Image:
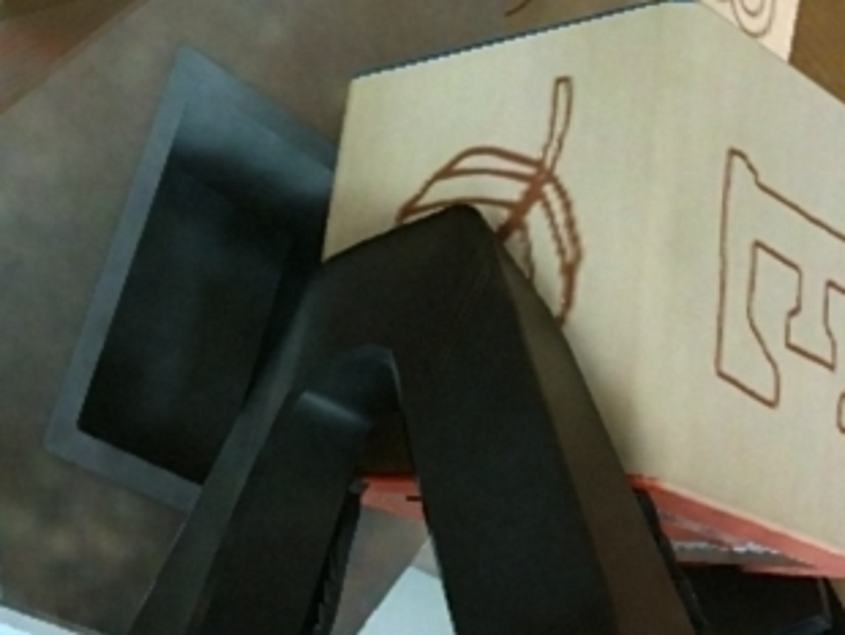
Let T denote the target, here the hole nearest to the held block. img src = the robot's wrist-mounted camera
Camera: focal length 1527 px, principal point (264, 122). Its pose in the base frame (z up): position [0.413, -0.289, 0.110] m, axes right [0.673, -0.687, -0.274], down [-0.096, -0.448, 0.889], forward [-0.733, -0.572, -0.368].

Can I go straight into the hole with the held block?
Not yet. Swing the held block's back end 3° toward the bottom of the picture, pivoting on its leading end. Twist it 6° clockwise, as seen from its back end. Then guide it straight in.
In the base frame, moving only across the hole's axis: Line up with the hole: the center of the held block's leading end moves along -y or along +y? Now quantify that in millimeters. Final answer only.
0 mm
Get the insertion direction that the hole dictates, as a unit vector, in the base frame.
[-1.00, 0.00, 0.00]
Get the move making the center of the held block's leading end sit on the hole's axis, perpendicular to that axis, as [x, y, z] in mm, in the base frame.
[0.0, 0.3, -0.4]
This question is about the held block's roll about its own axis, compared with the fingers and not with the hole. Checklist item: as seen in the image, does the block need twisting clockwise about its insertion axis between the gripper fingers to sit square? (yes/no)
Yes
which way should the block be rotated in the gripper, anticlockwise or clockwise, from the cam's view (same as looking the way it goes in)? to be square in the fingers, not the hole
clockwise
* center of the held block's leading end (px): (446, 324)
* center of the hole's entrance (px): (266, 318)
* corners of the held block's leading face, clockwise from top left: (340, 75), (580, 203), (545, 559), (275, 478)
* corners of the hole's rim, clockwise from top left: (193, 79), (420, 230), (335, 547), (74, 428)
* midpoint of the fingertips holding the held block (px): (571, 379)
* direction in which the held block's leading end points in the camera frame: [-0.67, 0.16, 0.73]
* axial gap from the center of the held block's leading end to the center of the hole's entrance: 20 mm
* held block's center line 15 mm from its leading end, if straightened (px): (610, 324)
